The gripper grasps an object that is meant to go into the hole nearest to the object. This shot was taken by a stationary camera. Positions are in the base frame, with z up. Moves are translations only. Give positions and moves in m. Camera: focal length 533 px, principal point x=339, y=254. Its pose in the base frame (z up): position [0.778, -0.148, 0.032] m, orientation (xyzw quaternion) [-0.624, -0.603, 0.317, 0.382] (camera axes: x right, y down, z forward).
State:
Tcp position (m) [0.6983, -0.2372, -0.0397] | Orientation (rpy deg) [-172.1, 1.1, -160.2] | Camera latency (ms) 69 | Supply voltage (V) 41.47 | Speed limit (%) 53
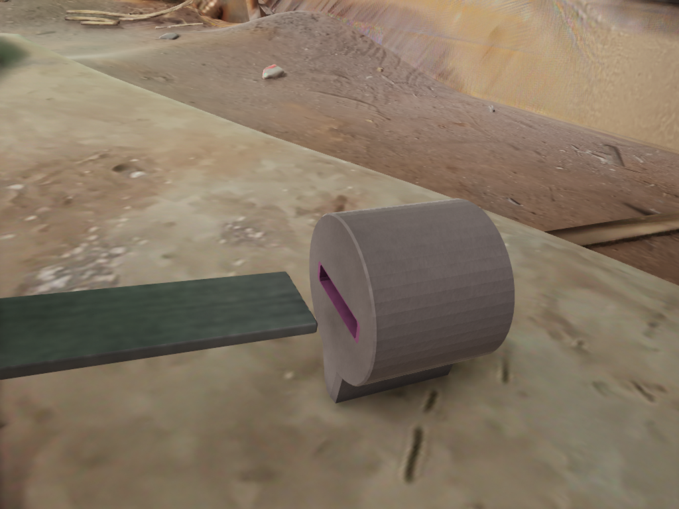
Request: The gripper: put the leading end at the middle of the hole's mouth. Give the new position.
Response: [0.6967, -0.2278, -0.0406]
